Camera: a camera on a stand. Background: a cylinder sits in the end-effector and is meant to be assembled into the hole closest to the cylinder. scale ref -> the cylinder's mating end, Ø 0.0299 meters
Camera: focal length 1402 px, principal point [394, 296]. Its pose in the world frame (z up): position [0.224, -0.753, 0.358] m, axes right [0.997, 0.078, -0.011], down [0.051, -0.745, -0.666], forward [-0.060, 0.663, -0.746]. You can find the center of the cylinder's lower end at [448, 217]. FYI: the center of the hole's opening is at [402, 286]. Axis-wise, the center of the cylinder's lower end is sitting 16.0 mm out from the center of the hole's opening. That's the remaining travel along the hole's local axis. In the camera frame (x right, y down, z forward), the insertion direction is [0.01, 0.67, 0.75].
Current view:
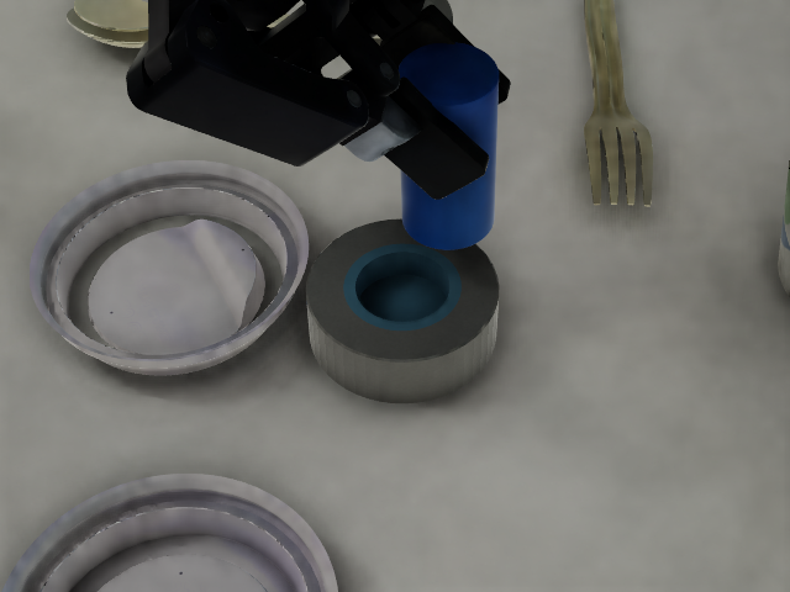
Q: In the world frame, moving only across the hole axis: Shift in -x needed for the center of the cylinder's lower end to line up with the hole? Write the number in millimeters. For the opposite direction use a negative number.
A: 14
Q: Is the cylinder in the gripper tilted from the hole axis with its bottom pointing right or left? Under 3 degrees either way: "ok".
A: ok
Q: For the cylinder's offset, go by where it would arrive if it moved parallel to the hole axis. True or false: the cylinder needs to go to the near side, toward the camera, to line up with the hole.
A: True
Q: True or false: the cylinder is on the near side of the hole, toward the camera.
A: False
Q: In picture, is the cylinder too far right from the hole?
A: Yes
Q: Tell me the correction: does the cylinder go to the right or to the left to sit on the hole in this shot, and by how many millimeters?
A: To the left, 15 millimeters
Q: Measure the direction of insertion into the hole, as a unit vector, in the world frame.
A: [0.00, 0.00, -1.00]
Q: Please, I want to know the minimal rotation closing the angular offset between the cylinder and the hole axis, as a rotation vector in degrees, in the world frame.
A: [0, 1, 0]
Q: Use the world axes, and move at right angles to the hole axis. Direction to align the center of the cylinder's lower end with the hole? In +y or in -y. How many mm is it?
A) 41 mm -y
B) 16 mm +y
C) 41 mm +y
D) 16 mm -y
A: D
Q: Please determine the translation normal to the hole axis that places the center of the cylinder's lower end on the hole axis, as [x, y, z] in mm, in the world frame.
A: [-13.6, -16.1, 0.0]
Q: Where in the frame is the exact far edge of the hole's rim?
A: [403, 251]
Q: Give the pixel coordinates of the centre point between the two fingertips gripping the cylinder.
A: [475, 141]
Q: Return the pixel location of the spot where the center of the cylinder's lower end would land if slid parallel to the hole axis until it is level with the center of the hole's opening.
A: [447, 252]
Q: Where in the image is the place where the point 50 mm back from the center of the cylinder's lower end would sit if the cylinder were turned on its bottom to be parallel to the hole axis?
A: [451, 98]
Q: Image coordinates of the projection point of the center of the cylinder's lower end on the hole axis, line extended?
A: [402, 251]
